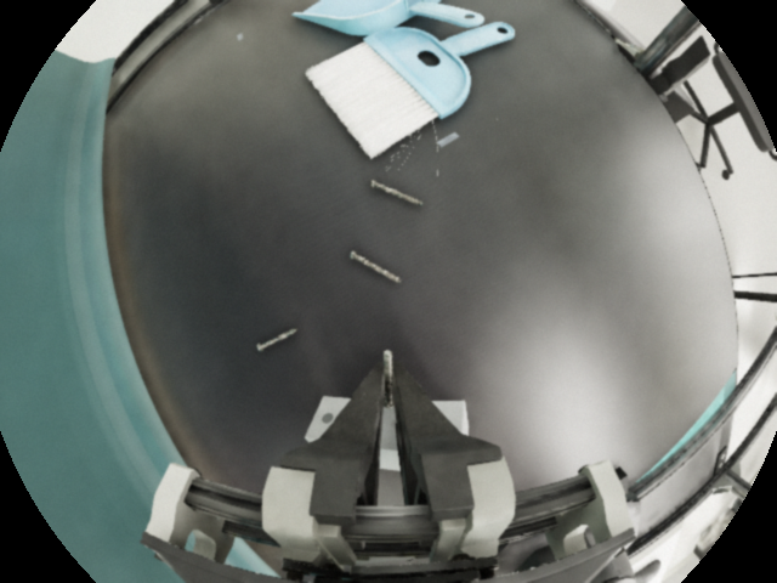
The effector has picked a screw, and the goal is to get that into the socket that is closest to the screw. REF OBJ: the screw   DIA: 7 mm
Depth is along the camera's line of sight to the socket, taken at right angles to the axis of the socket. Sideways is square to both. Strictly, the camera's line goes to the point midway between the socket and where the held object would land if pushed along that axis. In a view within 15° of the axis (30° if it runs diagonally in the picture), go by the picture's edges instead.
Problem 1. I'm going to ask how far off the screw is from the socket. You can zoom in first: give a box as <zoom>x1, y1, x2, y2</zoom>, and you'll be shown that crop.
<zoom>330, 360, 460, 490</zoom>
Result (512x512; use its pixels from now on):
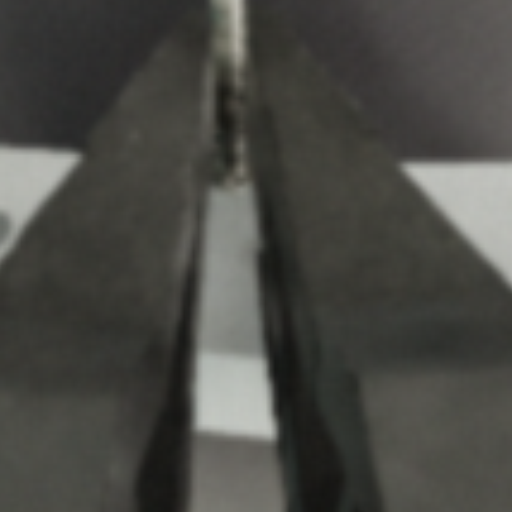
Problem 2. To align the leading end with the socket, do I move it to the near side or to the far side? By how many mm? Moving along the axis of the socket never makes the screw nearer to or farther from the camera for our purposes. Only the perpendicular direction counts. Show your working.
Leading end at (231, 179), socket at (264, 257)
Gap along the axis ≈ 15.3 mm
Pushed straight in, it lands at (259, 233)
Its miss has a component of 23.2 px to the far side
Scale that way ≈ 5.34 px/mm
Offset = 23.2 / 5.34 = 4.3 mm
=> 4.3 mm to the near side
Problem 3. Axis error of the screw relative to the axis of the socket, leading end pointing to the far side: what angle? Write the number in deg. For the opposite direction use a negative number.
7
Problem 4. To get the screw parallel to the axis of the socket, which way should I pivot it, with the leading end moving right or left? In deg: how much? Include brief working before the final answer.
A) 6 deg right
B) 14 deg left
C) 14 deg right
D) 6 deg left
Leading end at (231, 179)
30 mm back along its center line: (228, 44)
If it were straight, that would be at (164, 46)
The difference has a component of 57.7 px right
At about 8.09 px/mm, that's 57.7 / 8.09 = 7.1 mm
Its tail end leans asin(7.1 / 30) = 14° that way, so its leading end points left
=> C
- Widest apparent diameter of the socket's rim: 56 px
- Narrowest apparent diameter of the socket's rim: 45 px
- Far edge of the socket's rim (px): (254, 237)
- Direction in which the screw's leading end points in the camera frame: [0.01, 0.84, 0.55]
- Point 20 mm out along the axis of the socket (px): (226, 185)
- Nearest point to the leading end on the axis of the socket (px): (236, 203)
